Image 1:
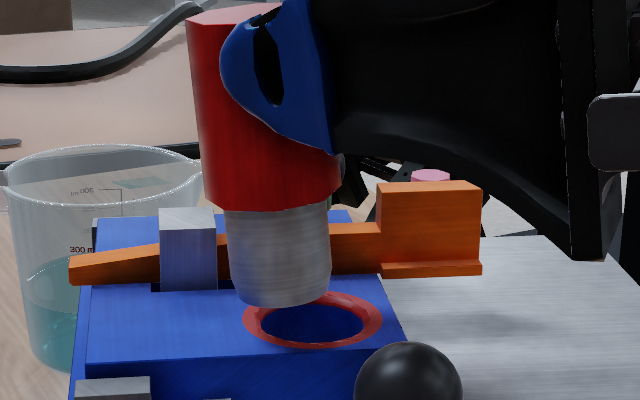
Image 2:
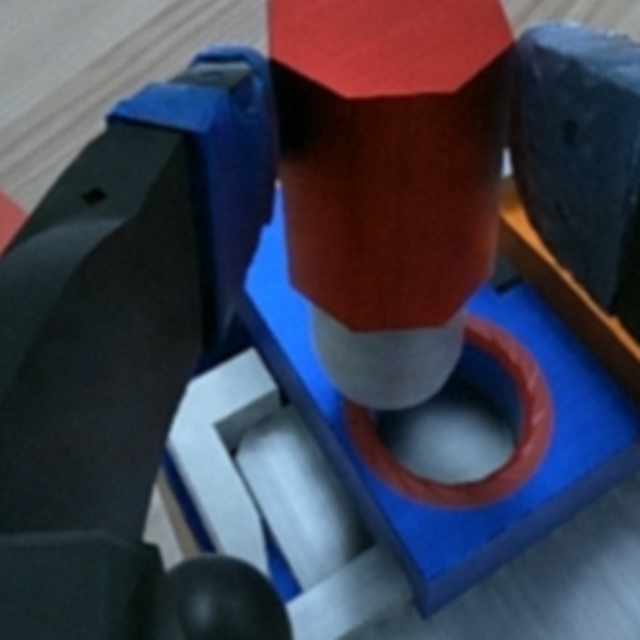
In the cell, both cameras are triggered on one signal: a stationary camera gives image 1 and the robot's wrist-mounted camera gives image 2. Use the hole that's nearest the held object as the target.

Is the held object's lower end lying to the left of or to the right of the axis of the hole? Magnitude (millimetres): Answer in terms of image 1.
6.7 mm left
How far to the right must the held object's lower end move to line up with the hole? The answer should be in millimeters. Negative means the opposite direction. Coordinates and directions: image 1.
6.7
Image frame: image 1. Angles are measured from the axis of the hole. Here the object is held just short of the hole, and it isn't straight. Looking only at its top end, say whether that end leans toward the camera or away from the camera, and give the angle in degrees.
Away from the camera, 2.8°
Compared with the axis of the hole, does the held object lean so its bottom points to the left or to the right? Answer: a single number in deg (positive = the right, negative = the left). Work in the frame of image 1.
5.4
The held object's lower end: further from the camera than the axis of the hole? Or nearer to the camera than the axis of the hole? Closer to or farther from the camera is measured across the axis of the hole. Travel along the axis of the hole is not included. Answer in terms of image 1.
Nearer
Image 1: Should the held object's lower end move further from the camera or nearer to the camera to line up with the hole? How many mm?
7.2 mm further
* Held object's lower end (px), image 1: (283, 291)
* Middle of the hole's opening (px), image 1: (312, 317)
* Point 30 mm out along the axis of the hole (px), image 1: (313, 197)
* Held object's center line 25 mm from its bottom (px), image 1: (272, 186)
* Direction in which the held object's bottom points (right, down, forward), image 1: [0.08, 0.96, 0.28]
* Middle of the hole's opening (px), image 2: (446, 400)
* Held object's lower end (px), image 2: (386, 351)
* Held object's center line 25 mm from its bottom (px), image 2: (386, 241)
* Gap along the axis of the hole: 9.7 mm
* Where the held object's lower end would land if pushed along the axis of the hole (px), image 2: (386, 382)
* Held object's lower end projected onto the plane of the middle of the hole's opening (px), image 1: (283, 330)
